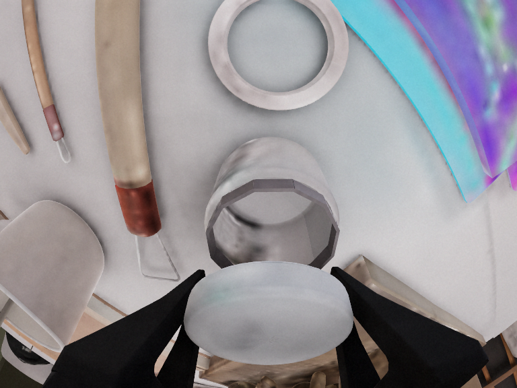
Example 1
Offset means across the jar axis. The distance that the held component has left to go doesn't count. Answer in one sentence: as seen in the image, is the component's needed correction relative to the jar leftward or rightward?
Its needed correction is rightward.

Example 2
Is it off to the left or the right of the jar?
left

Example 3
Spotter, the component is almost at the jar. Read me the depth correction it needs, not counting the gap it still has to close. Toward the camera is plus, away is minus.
+15.0 mm

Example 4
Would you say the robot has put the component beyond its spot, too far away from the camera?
Yes
